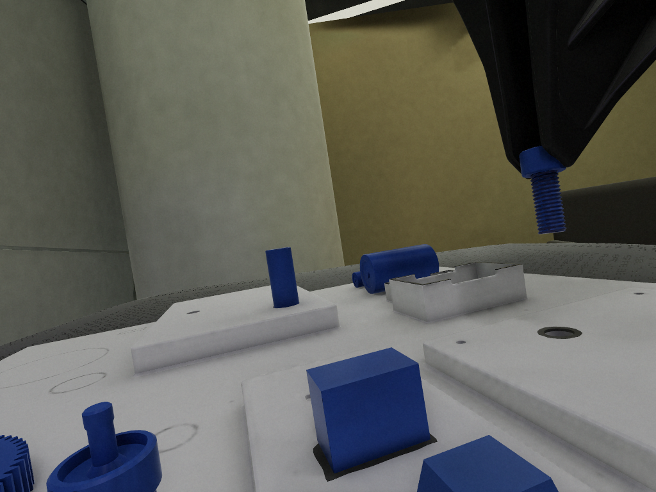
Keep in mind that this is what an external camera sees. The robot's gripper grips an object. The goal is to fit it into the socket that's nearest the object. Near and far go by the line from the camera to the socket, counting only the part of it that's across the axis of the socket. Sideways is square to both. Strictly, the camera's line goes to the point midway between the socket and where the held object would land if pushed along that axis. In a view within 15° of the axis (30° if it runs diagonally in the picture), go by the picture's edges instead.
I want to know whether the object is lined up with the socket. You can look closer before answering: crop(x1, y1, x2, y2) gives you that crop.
crop(336, 70, 656, 390)
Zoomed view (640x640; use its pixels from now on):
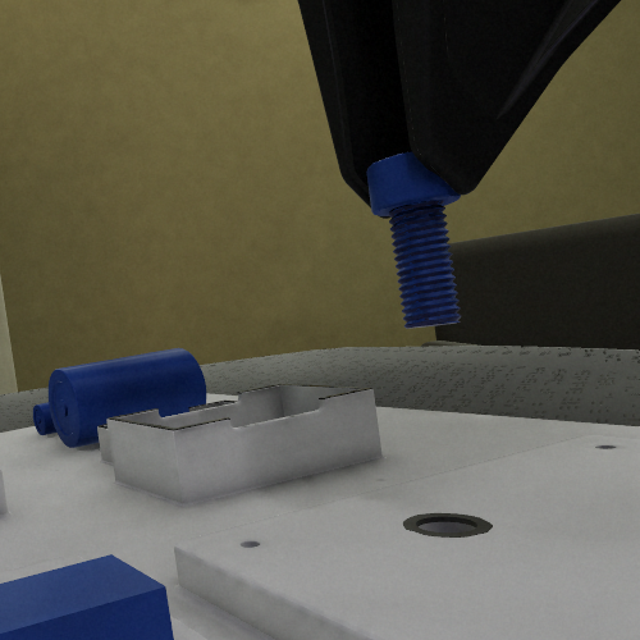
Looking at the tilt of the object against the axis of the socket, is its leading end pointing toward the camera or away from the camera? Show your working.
If it were straight, the object would be seen about 86° from end-on
It's seen about 92° from end-on
Its top leans 92 - 86 = 6° away from the camera, so its leading end points toward the camera
Answer: Toward
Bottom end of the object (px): (432,325)
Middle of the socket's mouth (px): (446,524)
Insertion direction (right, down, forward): [0.15, 0.99, 0.03]
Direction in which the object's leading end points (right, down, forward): [0.10, 0.99, -0.06]
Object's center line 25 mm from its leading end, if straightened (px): (413,174)
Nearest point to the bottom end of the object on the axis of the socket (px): (420,326)
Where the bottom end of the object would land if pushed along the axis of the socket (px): (458,527)
